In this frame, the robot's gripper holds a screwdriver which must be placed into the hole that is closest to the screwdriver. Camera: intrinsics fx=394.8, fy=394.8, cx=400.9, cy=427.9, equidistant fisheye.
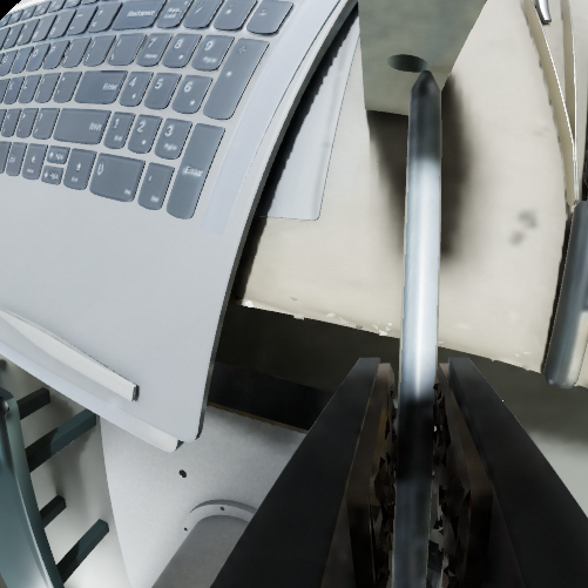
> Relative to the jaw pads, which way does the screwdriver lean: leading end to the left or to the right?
right
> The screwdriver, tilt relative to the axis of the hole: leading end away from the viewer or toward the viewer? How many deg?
away, 19 degrees
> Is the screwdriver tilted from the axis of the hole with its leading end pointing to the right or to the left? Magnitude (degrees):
left, 6 degrees
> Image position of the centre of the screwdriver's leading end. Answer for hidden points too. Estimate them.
(425, 71)
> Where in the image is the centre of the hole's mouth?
(407, 63)
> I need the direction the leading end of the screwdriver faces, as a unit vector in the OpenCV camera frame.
[0.04, -0.99, -0.11]
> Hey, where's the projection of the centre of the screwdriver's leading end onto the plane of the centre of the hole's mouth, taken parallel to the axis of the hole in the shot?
(426, 68)
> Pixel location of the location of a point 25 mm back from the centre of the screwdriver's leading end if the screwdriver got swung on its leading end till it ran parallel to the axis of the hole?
(409, 152)
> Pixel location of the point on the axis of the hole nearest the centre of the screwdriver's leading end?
(407, 66)
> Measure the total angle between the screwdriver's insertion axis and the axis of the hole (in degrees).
20 degrees
